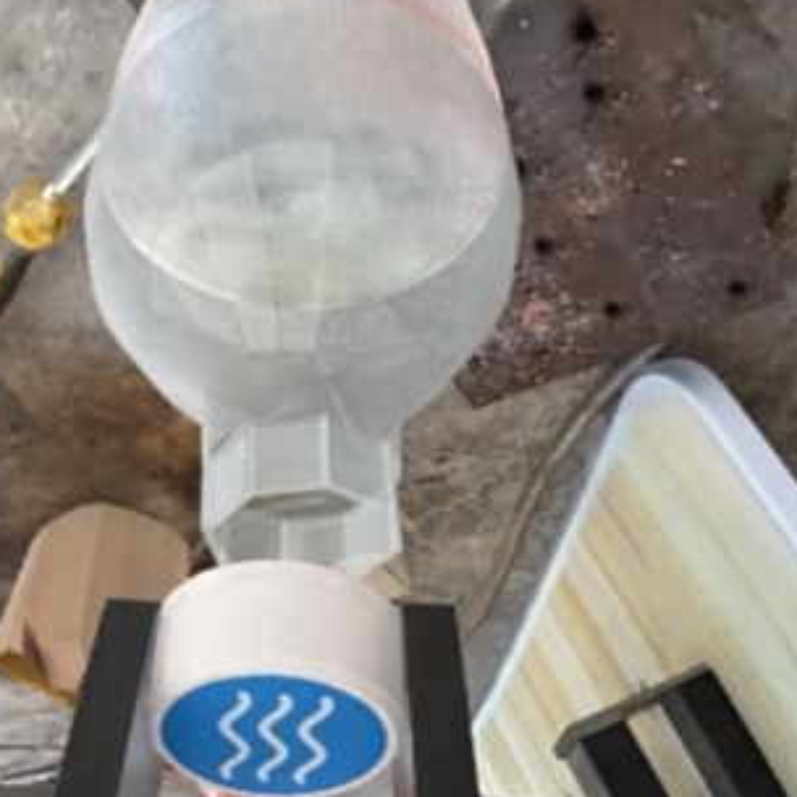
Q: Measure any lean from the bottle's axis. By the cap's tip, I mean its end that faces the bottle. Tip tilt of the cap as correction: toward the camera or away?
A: As correction, the tip should be tilted 12.1° toward the camera.
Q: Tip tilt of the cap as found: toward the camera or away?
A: As found, the tip is tilted 12.1° away from the camera.
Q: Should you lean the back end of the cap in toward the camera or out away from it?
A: away
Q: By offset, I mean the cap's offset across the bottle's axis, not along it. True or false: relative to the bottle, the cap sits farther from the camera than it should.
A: True
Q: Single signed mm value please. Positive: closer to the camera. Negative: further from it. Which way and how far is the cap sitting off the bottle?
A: -4.2
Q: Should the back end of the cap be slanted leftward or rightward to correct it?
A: It should be slanted rightward.
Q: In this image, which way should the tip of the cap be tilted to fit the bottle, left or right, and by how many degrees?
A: Left, 2.9 degrees
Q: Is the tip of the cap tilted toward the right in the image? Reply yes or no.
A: yes
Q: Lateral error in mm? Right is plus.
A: -3.0 mm
